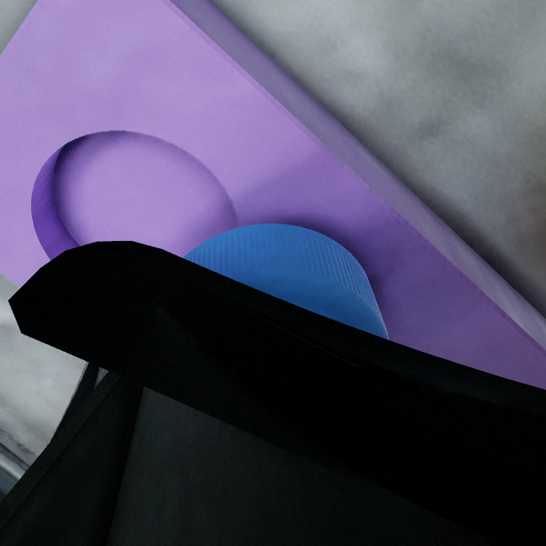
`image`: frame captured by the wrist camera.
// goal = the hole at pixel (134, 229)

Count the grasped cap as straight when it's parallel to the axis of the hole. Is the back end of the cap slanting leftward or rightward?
It slants rightward.

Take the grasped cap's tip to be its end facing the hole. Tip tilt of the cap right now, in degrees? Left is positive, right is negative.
+9°

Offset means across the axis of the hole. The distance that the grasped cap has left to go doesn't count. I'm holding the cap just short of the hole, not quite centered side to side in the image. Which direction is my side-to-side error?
Rightward.

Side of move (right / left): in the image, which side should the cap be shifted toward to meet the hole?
Left

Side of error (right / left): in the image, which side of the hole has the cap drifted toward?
Right

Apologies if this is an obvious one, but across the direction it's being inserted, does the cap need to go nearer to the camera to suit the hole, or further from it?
nearer

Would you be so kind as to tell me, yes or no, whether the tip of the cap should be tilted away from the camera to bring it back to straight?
No

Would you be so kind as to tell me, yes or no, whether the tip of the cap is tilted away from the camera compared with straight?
Yes

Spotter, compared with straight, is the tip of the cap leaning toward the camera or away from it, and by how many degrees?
Away from the camera, 5°
